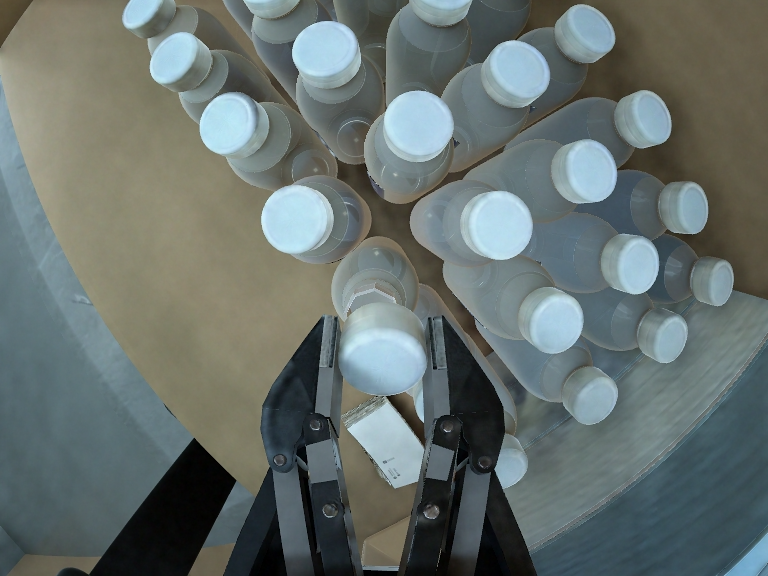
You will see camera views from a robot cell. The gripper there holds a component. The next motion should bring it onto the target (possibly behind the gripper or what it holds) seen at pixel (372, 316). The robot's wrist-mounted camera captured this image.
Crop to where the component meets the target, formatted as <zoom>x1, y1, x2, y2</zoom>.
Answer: <zoom>310, 260, 450, 400</zoom>
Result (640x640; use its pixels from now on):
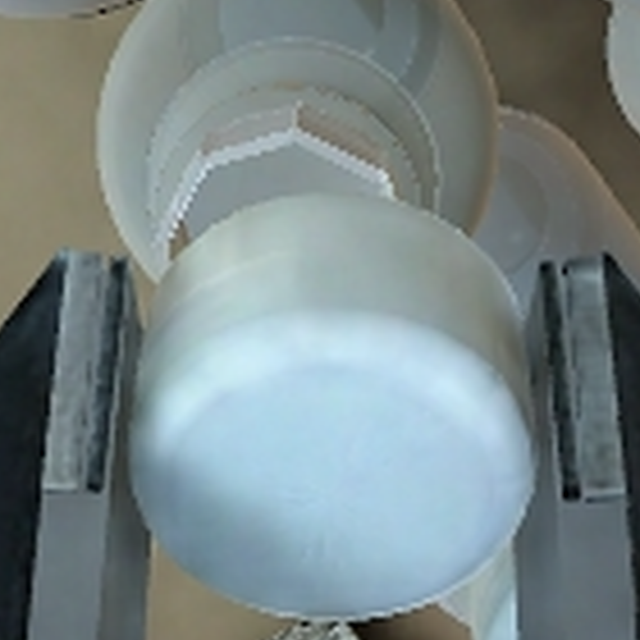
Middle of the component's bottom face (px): [334, 348]
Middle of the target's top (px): [284, 258]
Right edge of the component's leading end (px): [523, 358]
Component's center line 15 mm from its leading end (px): [332, 467]
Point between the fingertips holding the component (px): [334, 361]
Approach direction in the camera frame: [0.00, -0.19, 0.98]
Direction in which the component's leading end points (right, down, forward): [0.01, -0.50, 0.87]
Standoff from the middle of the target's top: 28.1 mm
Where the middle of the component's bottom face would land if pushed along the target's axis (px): [335, 259]
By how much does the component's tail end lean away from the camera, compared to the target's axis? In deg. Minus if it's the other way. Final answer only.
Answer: 19
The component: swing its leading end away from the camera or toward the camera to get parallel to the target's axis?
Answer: Away
